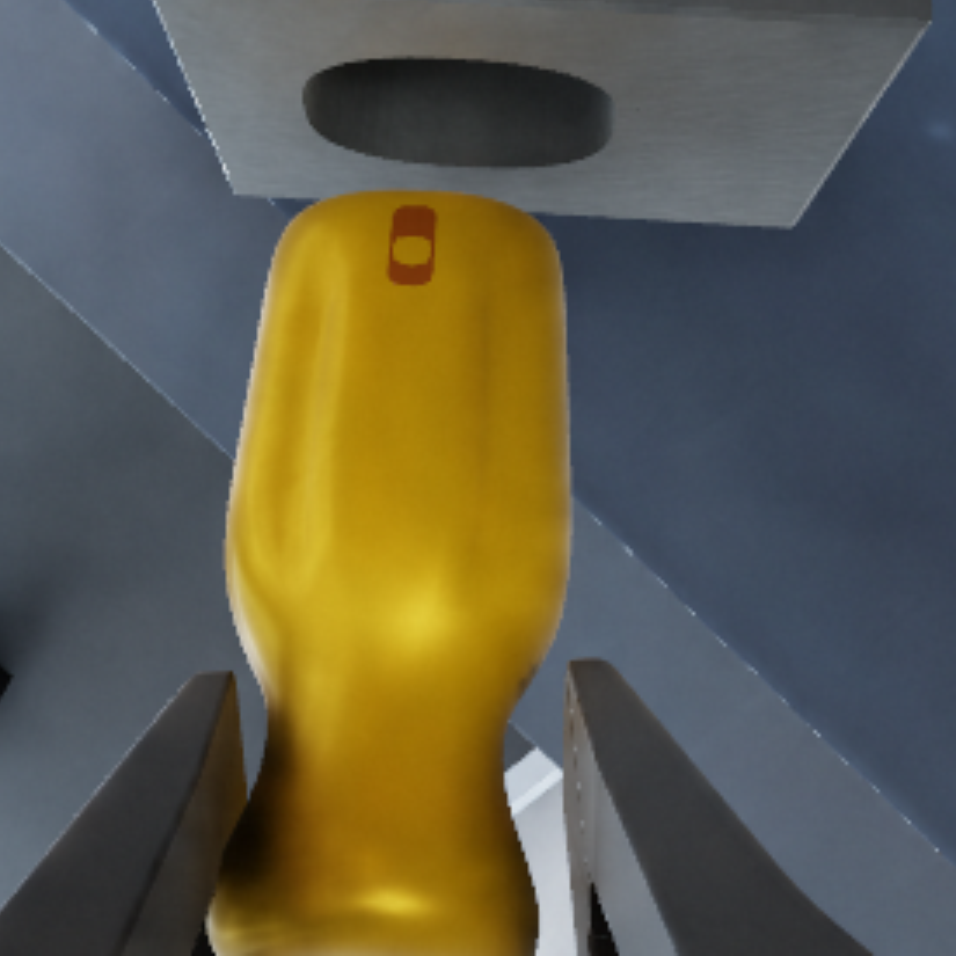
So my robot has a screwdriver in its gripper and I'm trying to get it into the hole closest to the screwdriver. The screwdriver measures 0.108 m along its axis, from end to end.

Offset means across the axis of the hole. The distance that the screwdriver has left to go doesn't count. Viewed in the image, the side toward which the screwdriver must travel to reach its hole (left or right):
Right

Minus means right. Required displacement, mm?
-2.7 mm

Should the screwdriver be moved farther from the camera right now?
No

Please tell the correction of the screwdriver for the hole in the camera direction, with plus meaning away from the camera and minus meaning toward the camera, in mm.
-9.4 mm

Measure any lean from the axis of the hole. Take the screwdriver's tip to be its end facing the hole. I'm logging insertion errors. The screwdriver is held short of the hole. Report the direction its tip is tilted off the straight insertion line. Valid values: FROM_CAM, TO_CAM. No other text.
FROM_CAM
